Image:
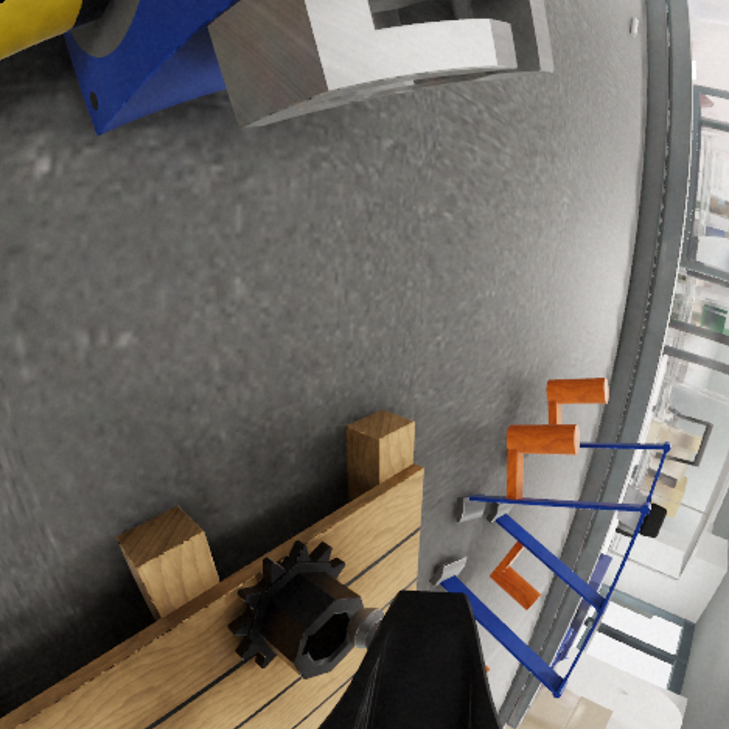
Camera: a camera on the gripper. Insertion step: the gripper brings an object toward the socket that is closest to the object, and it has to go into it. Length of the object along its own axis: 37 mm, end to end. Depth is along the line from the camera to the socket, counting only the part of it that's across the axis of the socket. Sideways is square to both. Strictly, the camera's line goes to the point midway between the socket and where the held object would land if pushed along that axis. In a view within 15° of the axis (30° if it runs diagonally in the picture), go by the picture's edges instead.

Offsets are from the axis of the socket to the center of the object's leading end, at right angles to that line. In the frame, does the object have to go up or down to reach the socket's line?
It has to go down in the frame.
